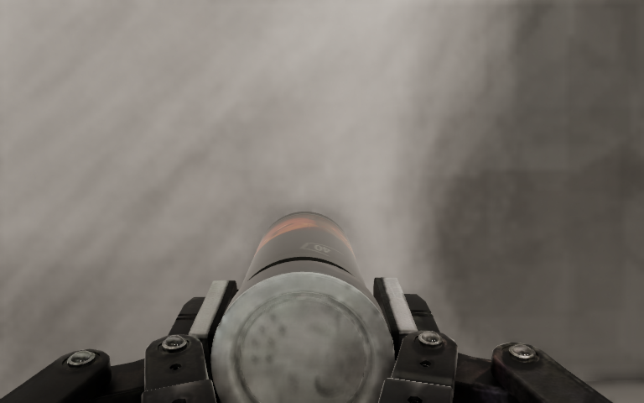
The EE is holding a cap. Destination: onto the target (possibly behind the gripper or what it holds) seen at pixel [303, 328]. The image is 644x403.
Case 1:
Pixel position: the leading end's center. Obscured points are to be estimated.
(304, 342)

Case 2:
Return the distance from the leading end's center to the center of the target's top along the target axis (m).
0.0185

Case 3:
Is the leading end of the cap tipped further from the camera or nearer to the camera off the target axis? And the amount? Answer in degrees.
1° further

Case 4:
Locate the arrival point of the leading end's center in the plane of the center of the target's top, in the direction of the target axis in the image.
(304, 316)

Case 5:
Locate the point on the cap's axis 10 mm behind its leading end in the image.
(303, 358)

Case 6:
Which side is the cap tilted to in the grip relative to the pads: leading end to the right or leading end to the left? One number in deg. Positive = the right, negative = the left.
0

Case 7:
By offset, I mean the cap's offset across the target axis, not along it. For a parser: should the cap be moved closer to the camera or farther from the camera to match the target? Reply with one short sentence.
It should be moved farther from the camera.

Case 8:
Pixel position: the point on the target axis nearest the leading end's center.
(302, 356)

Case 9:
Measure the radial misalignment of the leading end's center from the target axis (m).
0.0034
